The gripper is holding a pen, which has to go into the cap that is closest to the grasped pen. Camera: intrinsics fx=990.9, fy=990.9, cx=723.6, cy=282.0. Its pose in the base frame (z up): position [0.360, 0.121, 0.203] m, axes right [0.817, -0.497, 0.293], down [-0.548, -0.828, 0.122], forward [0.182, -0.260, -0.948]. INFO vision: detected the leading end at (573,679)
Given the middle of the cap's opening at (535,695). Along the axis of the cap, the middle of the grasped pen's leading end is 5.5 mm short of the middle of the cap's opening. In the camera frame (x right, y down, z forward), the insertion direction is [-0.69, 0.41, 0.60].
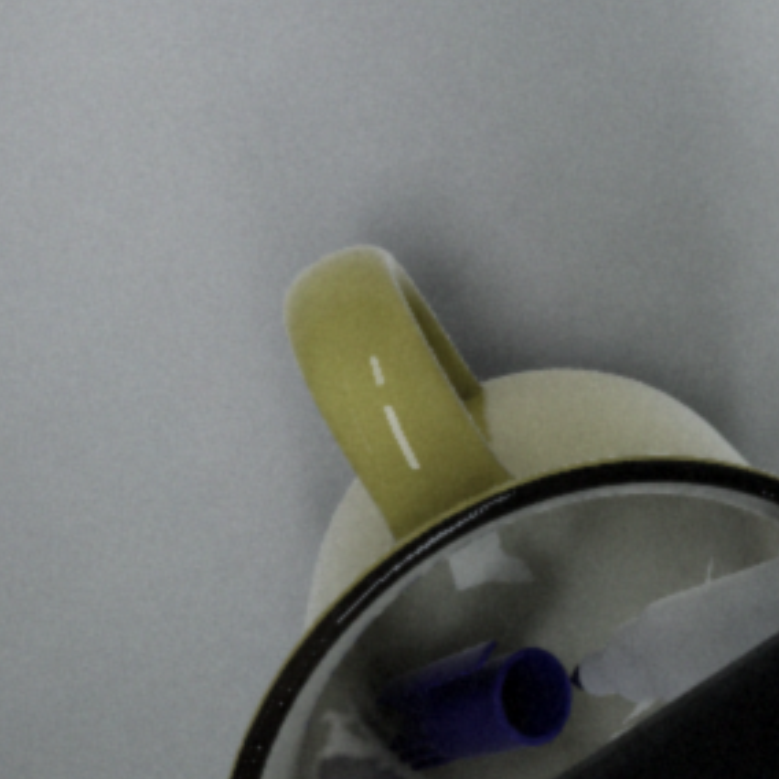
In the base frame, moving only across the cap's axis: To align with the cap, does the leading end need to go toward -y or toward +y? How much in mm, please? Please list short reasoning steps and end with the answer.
Move toward the bottom of the picture ≈ 0.8 mm, along [-0.35, -0.79, 0.50]
Move further from the camera ≈ -4.3 mm, along [0.65, -0.59, -0.48]
y: 0.8 × -0.79 + -4.3 × -0.59 = 1.9 mm
Final answer: +y, 1.9 mm
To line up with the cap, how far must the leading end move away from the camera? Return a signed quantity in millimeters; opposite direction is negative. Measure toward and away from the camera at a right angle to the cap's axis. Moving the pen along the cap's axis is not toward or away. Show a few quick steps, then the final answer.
Leading end at (573,679), cap at (535,695)
Gap along the axis ≈ 5.5 mm
Pushed straight in, it lands at (554,684)
Its miss has a component of 21.3 px further from the camera
Scale that way ≈ 4.93 px/mm
Offset = 21.3 / 4.93 = 4.3 mm
Final answer: -4.3
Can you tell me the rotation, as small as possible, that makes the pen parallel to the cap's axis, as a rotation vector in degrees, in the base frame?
[2, 3, -3]
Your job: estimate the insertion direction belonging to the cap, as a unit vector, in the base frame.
[-0.67, -0.15, -0.72]
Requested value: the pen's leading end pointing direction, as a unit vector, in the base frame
[-0.62, -0.21, -0.76]
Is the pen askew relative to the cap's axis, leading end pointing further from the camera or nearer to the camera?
Further
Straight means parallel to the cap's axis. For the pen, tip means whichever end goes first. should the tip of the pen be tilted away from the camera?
no
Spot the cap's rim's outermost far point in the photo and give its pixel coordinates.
(566,686)
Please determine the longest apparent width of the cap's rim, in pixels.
84 px
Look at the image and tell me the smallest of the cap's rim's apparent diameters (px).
65 px
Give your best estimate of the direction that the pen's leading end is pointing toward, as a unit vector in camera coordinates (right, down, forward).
[-0.63, 0.42, 0.66]
